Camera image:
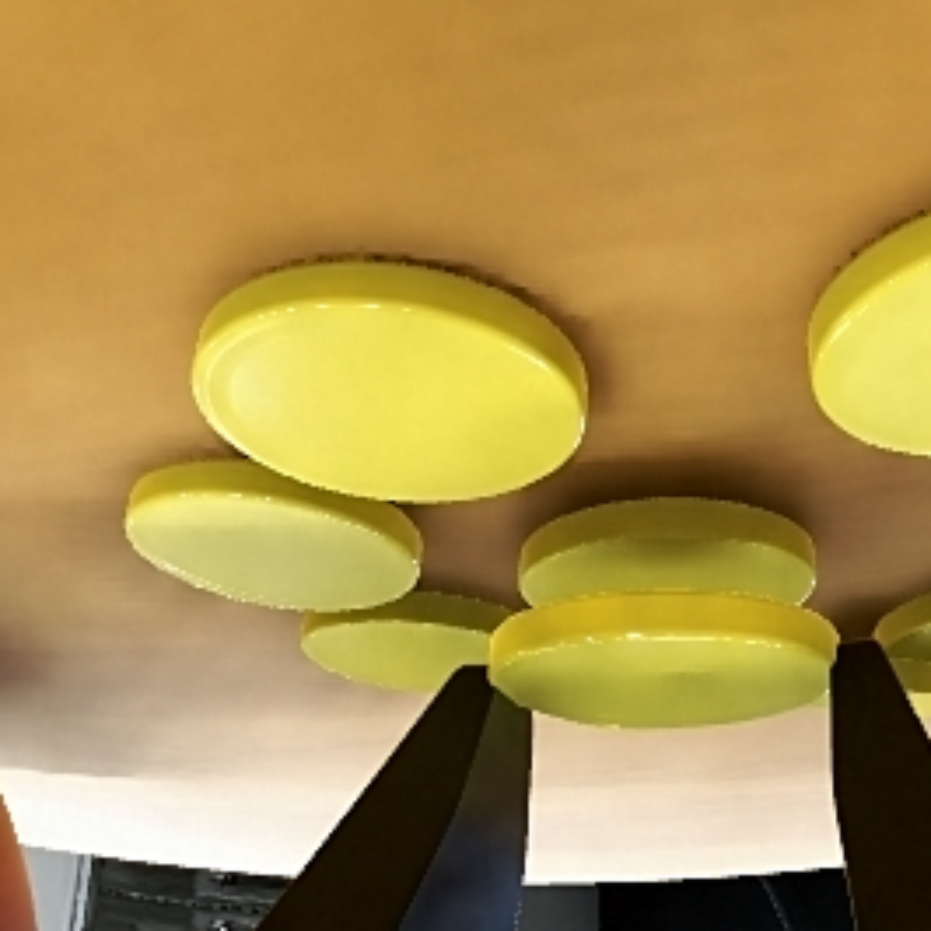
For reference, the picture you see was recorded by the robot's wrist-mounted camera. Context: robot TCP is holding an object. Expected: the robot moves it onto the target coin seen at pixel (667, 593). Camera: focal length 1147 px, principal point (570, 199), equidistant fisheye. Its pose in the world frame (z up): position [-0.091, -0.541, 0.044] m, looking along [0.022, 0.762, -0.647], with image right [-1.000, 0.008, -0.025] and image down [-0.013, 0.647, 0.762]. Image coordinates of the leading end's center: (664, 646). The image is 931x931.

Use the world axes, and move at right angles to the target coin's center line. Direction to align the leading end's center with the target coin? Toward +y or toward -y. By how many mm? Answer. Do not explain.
+y, 13.1 mm

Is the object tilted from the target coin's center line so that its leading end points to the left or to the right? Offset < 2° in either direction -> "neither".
neither

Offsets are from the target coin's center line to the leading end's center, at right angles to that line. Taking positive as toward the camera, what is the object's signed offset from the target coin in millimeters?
+13.1 mm

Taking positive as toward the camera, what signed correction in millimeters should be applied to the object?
-13.1 mm

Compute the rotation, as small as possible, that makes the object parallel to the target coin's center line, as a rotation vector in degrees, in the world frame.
[0, -1, 0]

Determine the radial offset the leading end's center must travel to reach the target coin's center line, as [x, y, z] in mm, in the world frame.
[-1.2, 13.1, 0.0]

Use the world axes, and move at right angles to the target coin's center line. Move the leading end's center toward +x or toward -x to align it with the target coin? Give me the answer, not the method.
-x

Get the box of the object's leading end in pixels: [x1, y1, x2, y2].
[490, 587, 839, 691]

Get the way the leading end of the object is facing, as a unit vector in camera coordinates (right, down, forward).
[0.04, -0.77, 0.64]

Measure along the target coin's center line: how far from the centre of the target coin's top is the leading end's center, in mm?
9.7 mm

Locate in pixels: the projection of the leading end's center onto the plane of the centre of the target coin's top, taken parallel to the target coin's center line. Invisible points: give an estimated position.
(663, 539)
